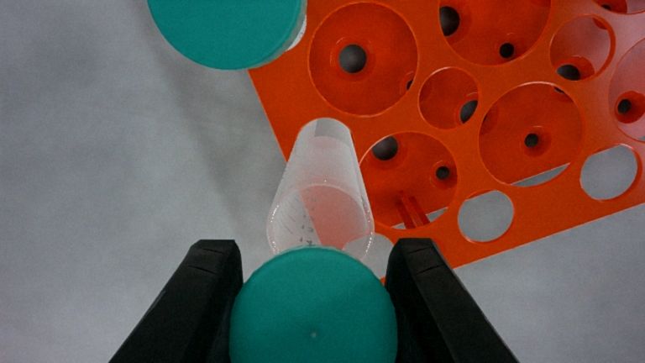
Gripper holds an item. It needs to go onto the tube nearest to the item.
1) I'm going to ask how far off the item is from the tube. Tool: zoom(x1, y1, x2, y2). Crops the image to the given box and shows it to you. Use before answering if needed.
zoom(130, 63, 430, 363)
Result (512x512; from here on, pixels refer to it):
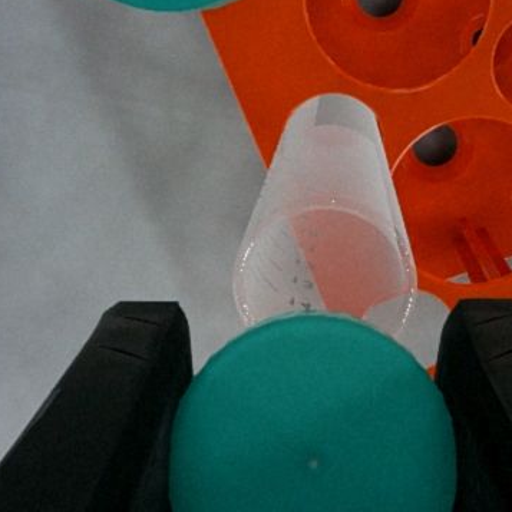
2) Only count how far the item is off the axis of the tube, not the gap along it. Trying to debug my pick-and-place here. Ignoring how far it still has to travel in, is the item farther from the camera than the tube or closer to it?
Farther
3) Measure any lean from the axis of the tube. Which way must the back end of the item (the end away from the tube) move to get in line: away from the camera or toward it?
Away from the camera
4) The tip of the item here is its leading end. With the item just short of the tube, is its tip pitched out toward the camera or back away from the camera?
Back away from the camera
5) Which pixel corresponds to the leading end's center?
(313, 438)
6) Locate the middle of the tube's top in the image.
(324, 286)
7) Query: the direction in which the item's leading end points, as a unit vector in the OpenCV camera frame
[-0.01, 0.12, 0.99]
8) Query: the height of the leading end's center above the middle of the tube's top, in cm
0.76 cm
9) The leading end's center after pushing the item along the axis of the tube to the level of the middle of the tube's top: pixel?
(315, 392)
